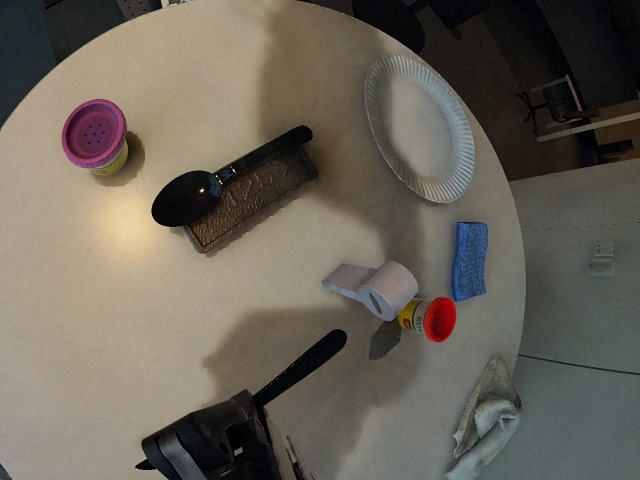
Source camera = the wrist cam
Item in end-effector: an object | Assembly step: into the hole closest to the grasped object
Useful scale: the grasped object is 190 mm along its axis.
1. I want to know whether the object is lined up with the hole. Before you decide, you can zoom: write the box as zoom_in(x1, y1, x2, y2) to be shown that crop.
zoom_in(260, 270, 440, 450)
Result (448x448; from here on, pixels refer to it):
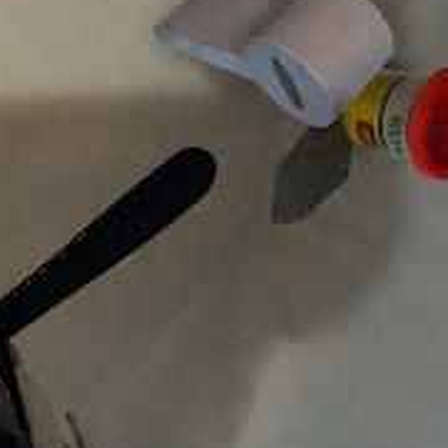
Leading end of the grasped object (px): (212, 157)
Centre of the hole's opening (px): (287, 84)
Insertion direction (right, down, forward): [0.72, -0.57, 0.40]
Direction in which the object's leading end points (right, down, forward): [0.77, -0.52, 0.38]
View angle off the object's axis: 75°
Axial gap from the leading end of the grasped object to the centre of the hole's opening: 34.8 mm
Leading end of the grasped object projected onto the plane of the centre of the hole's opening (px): (289, 80)
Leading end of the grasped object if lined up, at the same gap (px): (211, 160)
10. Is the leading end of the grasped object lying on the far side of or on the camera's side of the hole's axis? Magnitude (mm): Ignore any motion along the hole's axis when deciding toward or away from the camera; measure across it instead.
Camera's side, 3.4 mm
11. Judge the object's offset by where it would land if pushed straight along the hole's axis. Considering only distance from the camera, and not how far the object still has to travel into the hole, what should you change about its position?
Move it farther from the camera
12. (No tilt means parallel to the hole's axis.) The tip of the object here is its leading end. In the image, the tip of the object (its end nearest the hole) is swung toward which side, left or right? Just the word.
right
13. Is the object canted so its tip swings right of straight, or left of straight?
Right
